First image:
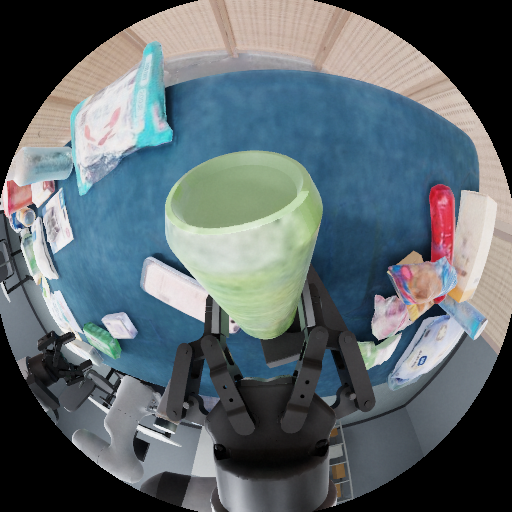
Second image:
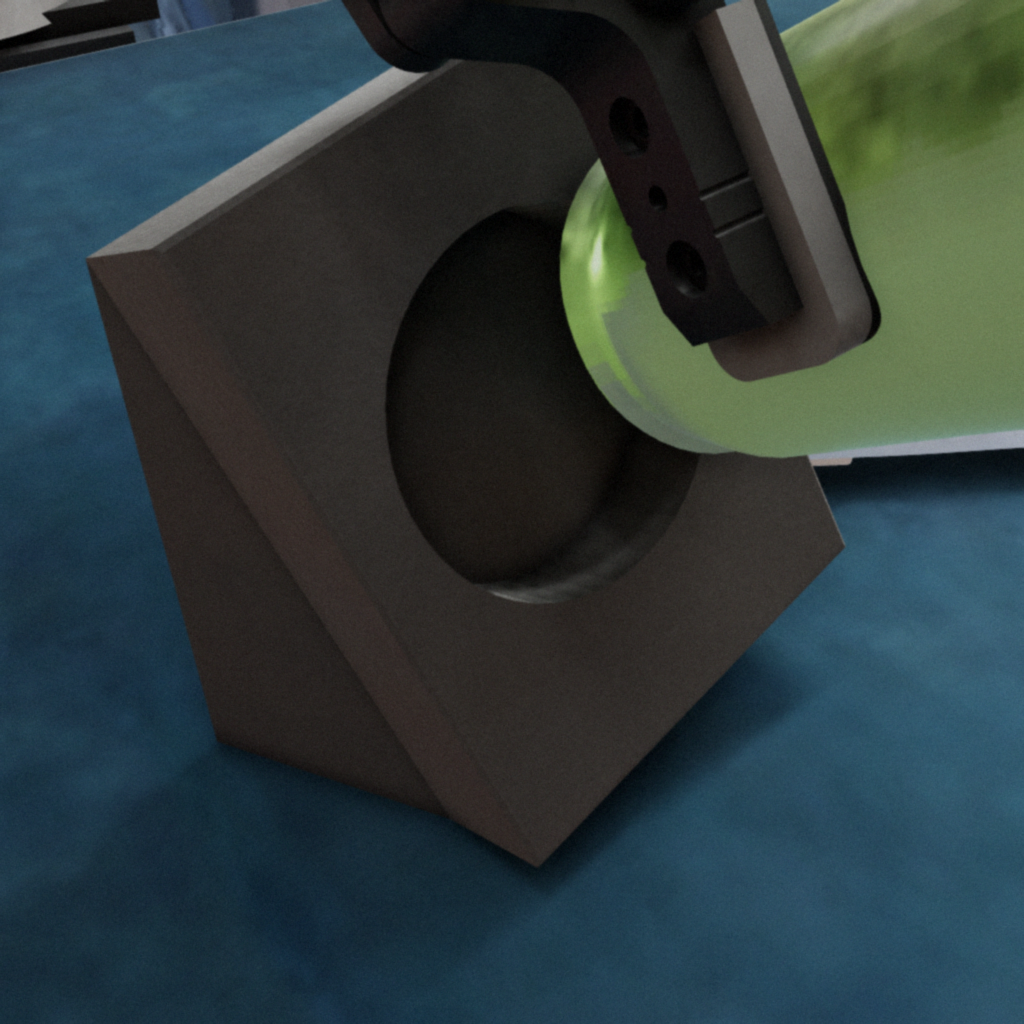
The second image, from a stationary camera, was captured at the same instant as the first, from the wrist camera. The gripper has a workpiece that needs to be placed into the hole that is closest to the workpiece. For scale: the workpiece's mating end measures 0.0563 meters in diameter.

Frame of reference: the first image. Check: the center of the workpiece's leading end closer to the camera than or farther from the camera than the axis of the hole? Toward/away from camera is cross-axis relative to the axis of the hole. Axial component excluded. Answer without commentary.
closer
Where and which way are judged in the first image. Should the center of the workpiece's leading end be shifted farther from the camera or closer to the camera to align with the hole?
farther
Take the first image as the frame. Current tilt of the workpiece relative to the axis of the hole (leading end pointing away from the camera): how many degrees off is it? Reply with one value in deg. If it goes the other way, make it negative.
11
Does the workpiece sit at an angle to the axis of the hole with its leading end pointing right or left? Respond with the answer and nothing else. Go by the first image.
left
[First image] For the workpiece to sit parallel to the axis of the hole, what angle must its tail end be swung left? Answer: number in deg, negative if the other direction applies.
3
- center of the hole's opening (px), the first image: (292, 305)
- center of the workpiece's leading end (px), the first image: (266, 313)
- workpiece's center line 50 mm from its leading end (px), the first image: (262, 295)
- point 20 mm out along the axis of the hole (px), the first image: (292, 295)
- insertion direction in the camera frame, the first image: [0.20, 0.70, 0.69]
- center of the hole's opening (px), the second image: (560, 405)
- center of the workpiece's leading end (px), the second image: (704, 286)
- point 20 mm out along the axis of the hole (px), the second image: (648, 412)
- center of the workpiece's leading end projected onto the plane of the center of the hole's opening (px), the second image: (673, 287)
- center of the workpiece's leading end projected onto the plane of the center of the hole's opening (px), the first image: (267, 316)
